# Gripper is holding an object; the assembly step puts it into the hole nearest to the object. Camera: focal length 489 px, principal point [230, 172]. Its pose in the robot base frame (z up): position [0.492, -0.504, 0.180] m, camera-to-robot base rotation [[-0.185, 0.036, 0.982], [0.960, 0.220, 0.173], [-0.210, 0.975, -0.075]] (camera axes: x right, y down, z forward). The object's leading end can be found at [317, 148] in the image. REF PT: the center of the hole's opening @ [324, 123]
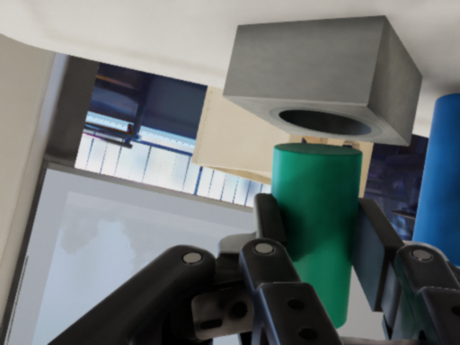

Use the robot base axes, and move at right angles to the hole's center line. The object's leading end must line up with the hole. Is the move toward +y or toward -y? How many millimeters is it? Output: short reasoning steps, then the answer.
Move to the right ≈ 0.6 mm, along [-0.33, 0.94, 0.00]
Move further from the camera ≈ -2.2 mm, along [0.94, 0.33, 0.00]
y: 0.6 × 0.94 + -2.2 × 0.33 = -0.2 mm
Answer: -y, 0.2 mm
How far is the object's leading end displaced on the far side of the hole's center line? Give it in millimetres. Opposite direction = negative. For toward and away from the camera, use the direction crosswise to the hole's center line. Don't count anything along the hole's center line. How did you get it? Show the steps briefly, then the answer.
Leading end at [317, 148], hole at [324, 123]
Gap along the axis ≈ 8.3 mm
Pushed straight in, it lands at [322, 124]
Its miss has a component of 1.4 px further from the camera
Scale that way ≈ 0.63 px/mm
Offset = 1.4 / 0.63 = 2.2 mm
Answer: 2.2
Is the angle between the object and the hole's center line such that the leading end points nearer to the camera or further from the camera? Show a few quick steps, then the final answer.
If it were straight, the object would be seen about 81° from end-on
It's seen about 97° from end-on
Its back end leans 97 - 81 = 16° further from the camera, so its leading end points nearer to the camera
Answer: Nearer
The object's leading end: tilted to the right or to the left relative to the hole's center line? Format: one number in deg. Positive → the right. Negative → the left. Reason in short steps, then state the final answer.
Leading end at [317, 148]
30 mm back along its center line: [310, 234]
If it were straight, that would be at [299, 236]
The difference has a component of 10.6 px to the right
At about 3.01 px/mm, that's 10.6 / 3.01 = 3.5 mm
Its back end leans asin(3.5 / 30) = 7° that way, so its leading end points to the left
Answer: -7
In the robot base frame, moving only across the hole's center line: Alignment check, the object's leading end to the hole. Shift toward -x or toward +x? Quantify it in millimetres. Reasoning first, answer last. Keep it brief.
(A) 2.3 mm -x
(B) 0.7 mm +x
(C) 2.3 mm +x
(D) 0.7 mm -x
Move to the right ≈ 0.6 mm, along [-0.33, 0.94, 0.00]
Move further from the camera ≈ -2.2 mm, along [0.94, 0.33, 0.00]
x: 0.6 × -0.33 + -2.2 × 0.94 = -2.3 mm
Answer: A
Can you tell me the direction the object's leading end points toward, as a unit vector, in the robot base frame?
[-0.22, -0.20, -0.95]
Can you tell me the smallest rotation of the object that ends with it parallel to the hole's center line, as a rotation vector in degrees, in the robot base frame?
[12, -13, 0]
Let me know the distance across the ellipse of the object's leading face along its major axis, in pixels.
89 px
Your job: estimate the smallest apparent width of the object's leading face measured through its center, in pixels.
11 px
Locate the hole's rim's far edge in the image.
[322, 132]
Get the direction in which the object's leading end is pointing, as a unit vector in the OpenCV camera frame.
[0.05, -0.98, -0.18]
